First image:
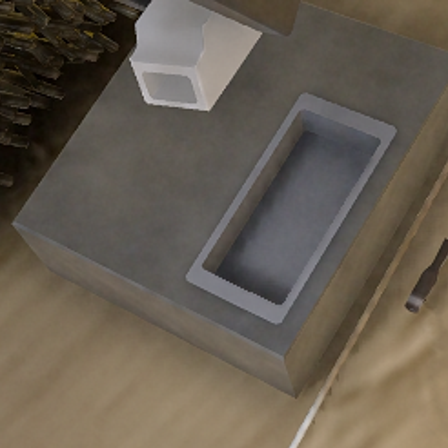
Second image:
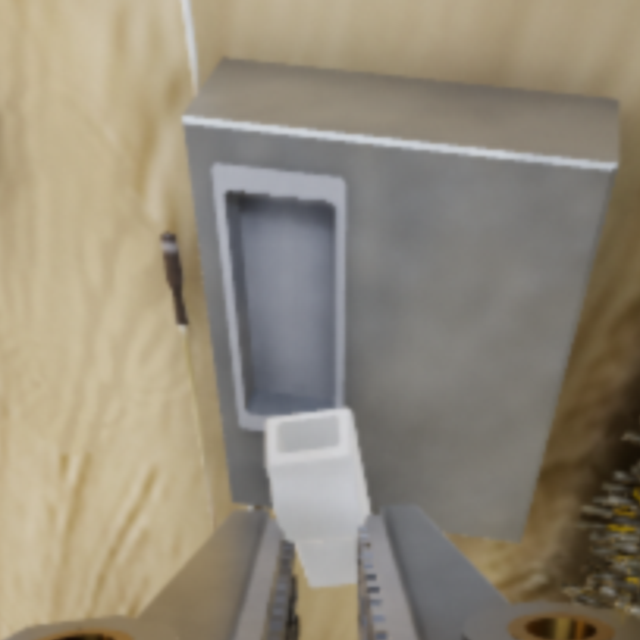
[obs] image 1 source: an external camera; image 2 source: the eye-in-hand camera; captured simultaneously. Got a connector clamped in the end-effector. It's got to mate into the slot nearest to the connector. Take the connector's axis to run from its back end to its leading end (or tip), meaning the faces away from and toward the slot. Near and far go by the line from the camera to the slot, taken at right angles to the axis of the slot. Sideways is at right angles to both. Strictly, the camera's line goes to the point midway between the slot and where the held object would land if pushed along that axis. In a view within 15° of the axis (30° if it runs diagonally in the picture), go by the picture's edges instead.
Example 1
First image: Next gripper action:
Tilt the connector's back end 18° closer to the camera, pivoting on its leading end. Turn it 8° clockwise, as seen from its back end. Shift the connector 4 mm right and 12 mm closer to the camera. Then slide it straight in.
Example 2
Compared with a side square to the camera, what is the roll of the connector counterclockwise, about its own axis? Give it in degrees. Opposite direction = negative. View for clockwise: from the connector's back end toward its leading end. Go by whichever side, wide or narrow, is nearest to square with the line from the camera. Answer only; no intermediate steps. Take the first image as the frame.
-35
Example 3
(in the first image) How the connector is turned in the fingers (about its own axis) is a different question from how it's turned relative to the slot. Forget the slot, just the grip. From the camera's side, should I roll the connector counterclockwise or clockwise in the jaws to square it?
clockwise
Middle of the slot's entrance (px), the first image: [291, 203]
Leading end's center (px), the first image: [222, 44]
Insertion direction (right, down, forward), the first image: [0.22, 0.36, 0.91]
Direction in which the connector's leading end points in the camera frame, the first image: [0.27, 0.62, 0.74]
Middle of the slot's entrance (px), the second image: [285, 320]
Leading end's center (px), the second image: [327, 485]
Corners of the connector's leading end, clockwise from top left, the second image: [264, 415], [350, 404], [376, 541], [308, 549]
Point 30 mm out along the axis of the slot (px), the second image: [231, 455]
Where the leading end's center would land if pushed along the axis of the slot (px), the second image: [360, 371]
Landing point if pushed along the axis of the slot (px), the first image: [250, 146]
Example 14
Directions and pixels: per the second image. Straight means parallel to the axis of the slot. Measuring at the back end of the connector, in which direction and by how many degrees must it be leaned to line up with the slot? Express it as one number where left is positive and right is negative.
+16°
